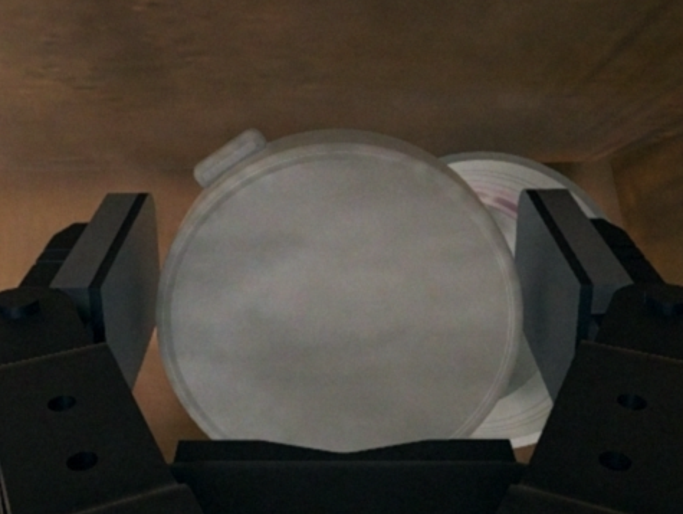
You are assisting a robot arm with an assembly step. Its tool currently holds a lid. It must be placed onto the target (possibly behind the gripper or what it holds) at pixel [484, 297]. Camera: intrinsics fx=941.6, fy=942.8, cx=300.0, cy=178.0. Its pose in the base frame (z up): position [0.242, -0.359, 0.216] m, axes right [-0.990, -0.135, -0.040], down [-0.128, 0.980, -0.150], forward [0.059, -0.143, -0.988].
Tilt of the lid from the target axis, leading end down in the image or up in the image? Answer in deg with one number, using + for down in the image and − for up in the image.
-23
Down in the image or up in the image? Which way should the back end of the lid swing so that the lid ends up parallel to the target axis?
Up
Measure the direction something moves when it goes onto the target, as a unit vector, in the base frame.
[0.00, 0.00, -1.00]
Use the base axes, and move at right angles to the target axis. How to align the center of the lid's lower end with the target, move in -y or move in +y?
-y
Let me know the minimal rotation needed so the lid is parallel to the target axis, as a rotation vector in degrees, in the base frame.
[22, 4, 0]
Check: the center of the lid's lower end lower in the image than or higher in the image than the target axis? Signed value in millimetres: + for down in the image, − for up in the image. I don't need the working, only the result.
0
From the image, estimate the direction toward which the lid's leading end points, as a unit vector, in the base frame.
[0.07, -0.38, -0.92]
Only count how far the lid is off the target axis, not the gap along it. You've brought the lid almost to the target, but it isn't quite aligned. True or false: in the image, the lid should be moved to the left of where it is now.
False
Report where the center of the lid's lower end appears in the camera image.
[337, 296]
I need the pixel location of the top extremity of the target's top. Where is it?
[480, 150]
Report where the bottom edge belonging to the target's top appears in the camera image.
[489, 451]
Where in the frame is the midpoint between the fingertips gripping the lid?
[336, 251]
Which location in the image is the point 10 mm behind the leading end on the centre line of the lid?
[338, 321]
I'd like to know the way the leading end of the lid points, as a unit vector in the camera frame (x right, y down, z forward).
[0.02, -0.24, 0.97]
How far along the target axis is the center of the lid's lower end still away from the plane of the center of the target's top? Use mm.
Can't tell exactly from nearly end-on: roughly 5 to 23 mm. A look from the side would settle it.
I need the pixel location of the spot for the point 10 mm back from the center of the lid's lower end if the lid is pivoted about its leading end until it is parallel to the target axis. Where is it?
[337, 295]
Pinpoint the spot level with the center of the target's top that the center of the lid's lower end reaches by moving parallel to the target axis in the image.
[337, 298]
